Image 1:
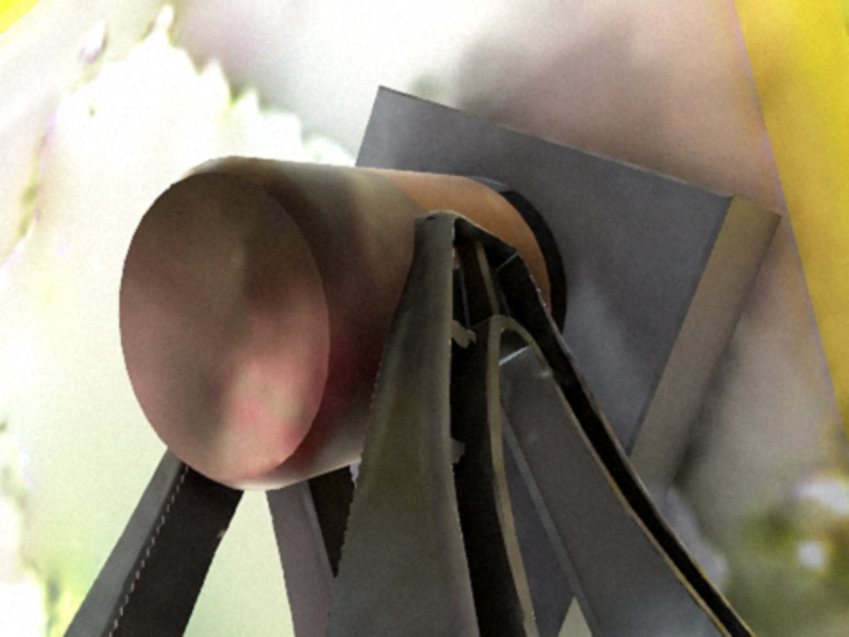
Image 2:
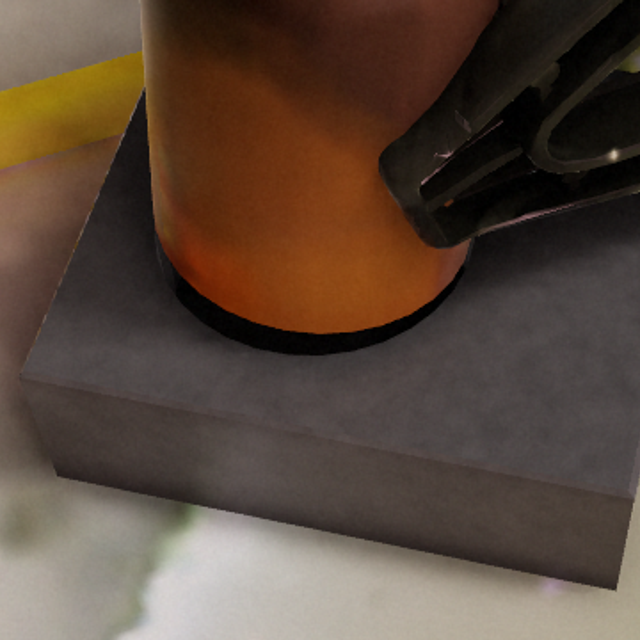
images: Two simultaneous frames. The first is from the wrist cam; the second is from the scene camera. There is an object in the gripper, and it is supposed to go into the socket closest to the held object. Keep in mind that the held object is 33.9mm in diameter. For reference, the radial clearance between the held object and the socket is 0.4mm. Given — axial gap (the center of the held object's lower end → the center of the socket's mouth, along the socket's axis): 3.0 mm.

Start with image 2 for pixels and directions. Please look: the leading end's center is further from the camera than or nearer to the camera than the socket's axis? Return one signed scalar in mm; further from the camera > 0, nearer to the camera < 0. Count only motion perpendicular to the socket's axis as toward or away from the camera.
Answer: -1
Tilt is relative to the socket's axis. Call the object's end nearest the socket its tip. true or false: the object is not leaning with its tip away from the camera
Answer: true
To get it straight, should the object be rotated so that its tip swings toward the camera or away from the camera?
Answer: Away from the camera
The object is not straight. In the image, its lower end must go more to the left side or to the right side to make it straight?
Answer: right
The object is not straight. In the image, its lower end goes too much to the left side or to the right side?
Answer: left
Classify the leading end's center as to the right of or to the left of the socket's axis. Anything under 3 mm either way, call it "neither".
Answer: neither
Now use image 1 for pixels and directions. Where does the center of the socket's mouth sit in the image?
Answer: [454, 301]
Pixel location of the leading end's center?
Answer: [438, 301]
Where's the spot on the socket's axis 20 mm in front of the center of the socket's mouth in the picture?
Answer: [357, 293]
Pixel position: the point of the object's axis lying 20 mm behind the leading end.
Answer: [341, 312]
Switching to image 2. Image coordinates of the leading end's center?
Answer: [314, 210]
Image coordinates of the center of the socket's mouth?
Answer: [315, 226]
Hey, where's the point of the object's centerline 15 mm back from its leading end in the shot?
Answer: [320, 98]
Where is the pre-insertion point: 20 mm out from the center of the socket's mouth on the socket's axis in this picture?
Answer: [300, 84]
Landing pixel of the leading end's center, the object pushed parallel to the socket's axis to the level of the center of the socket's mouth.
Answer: [316, 229]
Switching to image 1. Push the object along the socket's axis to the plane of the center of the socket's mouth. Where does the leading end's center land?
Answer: [451, 302]
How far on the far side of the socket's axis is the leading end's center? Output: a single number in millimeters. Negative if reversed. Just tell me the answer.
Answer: +1
